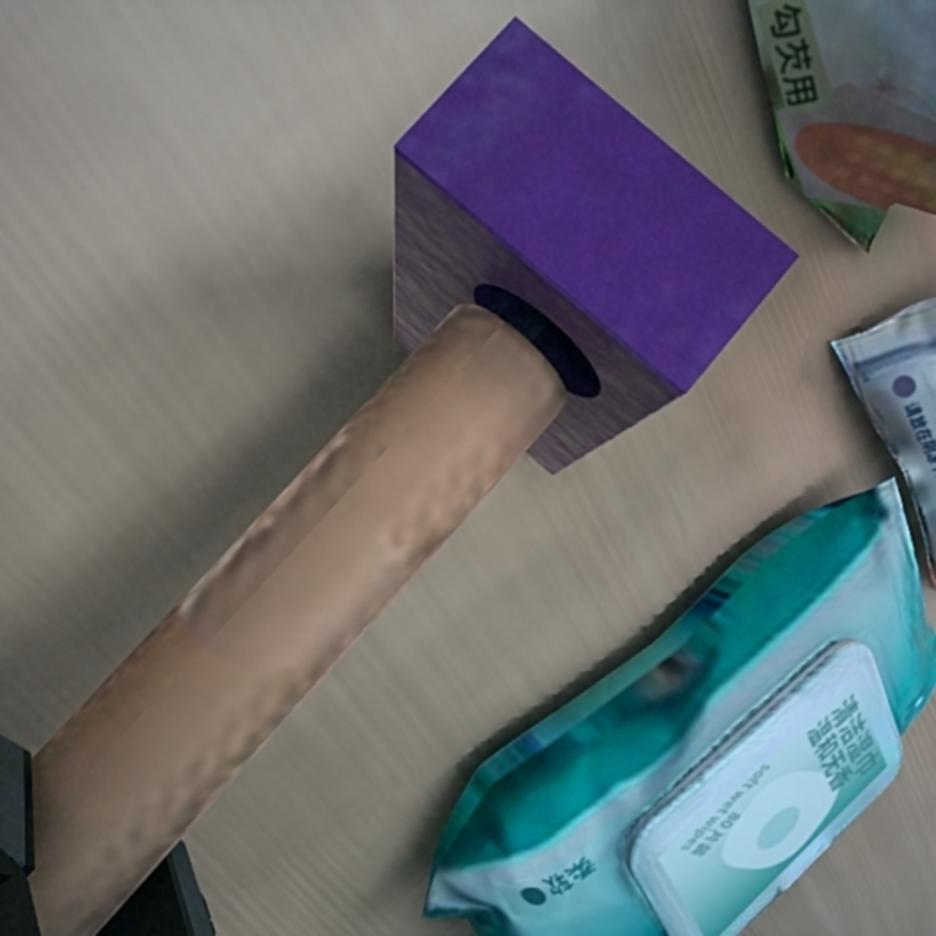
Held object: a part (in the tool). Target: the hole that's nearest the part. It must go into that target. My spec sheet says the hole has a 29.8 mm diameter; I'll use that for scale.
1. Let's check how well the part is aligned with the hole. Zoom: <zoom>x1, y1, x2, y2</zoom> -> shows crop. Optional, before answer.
<zoom>200, 300, 770, 870</zoom>
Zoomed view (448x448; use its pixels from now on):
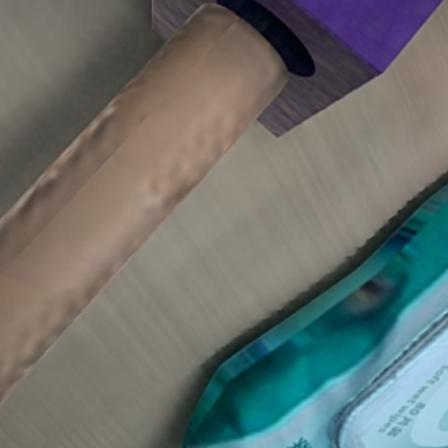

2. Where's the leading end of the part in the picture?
(246, 42)

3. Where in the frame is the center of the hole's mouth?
(264, 33)

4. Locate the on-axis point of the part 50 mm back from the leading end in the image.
(106, 195)

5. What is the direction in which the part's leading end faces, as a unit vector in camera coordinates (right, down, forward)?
[0.66, -0.73, 0.15]

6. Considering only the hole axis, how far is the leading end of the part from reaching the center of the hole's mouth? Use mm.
2 mm

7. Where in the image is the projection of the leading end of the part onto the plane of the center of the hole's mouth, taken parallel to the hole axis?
(251, 36)

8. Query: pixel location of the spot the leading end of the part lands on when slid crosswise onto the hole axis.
(258, 40)

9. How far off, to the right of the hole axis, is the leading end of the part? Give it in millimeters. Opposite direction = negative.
-2

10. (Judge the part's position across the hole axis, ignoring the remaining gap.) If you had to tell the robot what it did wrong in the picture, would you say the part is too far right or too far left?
I'd say it's too far left.

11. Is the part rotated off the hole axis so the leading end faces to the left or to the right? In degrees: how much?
Right, 1°

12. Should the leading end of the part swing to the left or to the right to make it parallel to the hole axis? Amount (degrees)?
Left, 1°

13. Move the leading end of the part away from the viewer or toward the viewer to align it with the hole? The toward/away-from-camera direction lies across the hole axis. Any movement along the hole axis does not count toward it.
Toward
